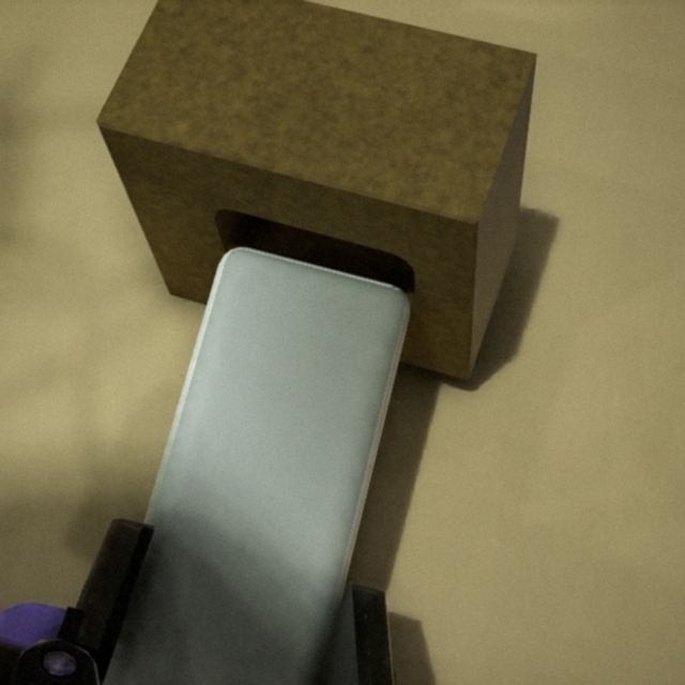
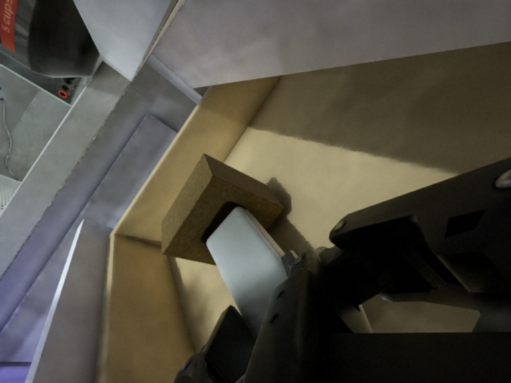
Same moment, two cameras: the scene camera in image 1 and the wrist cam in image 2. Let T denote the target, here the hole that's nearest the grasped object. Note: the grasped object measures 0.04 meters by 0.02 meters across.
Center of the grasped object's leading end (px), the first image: [318, 275]
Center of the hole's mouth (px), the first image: [315, 259]
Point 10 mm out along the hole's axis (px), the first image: [298, 300]
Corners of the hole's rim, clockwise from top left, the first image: [209, 203], [414, 259], [415, 313], [227, 260]
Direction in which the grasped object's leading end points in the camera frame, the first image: [0.24, -0.93, 0.26]
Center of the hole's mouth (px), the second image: [224, 225]
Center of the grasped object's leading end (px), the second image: [227, 226]
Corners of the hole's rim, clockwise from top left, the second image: [226, 199], [251, 209], [222, 248], [197, 241]
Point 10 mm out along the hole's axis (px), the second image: [227, 233]
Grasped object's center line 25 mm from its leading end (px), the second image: [241, 248]
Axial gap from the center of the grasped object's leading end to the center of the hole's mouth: 2 mm
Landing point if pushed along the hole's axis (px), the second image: [226, 224]
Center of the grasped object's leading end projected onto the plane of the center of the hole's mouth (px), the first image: [322, 265]

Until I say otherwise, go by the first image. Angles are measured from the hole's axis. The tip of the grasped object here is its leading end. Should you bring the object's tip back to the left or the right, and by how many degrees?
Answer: The right, 7°

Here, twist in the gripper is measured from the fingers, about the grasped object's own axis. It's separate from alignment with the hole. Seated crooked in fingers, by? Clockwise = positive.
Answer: -9°

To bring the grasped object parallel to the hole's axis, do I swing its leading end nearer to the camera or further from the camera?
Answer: Further

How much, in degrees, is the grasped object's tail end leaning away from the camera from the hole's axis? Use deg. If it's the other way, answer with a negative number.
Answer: 7

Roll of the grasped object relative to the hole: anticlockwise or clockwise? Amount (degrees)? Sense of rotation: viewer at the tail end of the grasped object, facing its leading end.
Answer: Clockwise, 11°

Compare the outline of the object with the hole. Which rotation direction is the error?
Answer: Clockwise

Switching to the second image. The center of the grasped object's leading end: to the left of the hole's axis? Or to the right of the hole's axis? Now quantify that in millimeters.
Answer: Right, 2 mm
